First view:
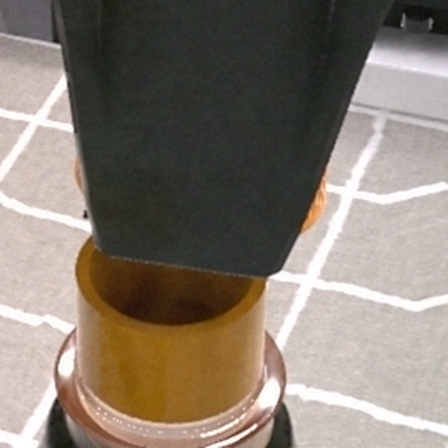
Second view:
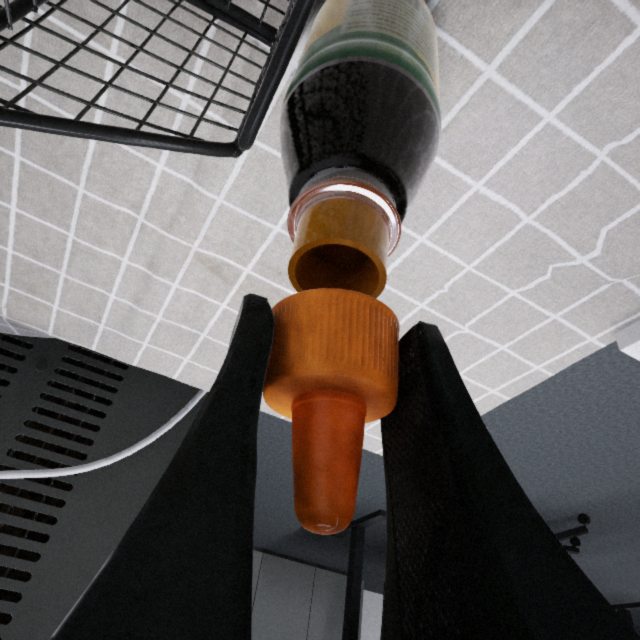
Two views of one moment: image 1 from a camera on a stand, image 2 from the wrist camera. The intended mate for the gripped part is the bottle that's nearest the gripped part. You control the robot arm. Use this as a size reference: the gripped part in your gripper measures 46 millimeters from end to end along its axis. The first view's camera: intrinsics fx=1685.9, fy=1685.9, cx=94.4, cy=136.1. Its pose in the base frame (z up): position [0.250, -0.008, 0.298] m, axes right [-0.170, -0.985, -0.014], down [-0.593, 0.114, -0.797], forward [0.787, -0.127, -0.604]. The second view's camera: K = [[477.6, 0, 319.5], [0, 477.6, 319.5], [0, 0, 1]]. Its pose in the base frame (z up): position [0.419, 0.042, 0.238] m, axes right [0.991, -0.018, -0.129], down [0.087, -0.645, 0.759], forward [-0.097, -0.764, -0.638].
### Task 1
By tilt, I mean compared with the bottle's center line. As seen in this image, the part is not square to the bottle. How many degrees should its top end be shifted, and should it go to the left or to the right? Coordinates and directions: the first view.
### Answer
6 degrees, to the left
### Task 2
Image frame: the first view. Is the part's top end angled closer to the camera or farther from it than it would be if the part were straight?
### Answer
It's angled farther from the camera.
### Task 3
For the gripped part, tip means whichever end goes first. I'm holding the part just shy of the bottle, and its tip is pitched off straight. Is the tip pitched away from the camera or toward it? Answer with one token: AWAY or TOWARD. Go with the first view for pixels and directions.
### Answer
TOWARD
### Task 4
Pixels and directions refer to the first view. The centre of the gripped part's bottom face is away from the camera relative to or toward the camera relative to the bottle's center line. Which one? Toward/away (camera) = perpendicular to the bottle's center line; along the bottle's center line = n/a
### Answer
Away
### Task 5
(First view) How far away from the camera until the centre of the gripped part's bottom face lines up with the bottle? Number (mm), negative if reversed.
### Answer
-1.3
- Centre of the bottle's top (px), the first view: [171, 268]
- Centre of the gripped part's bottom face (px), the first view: [199, 181]
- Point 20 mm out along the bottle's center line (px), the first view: [173, 146]
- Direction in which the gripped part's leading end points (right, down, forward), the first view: [-0.10, 0.84, 0.53]
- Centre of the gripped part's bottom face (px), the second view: [332, 326]
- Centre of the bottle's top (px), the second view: [336, 276]
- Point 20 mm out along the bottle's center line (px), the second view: [327, 338]
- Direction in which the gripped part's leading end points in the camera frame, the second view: [0.06, -0.84, 0.54]
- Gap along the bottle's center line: 13.6 mm
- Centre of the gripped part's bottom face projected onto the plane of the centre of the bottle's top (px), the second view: [338, 286]
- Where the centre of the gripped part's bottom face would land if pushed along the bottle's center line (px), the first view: [196, 262]
